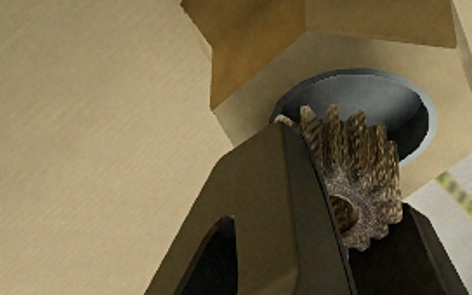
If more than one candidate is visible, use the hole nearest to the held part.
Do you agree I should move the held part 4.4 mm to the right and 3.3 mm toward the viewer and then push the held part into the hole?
No. Tilt the held part's back end 5 degrees away from the viewer, pivoting on its leading end. Then make that move, and slide it straight in.
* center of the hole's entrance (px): (353, 126)
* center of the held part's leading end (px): (324, 157)
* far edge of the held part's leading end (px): (327, 207)
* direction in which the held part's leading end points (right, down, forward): [0.00, -0.64, 0.76]
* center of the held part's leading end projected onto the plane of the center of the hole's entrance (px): (323, 142)
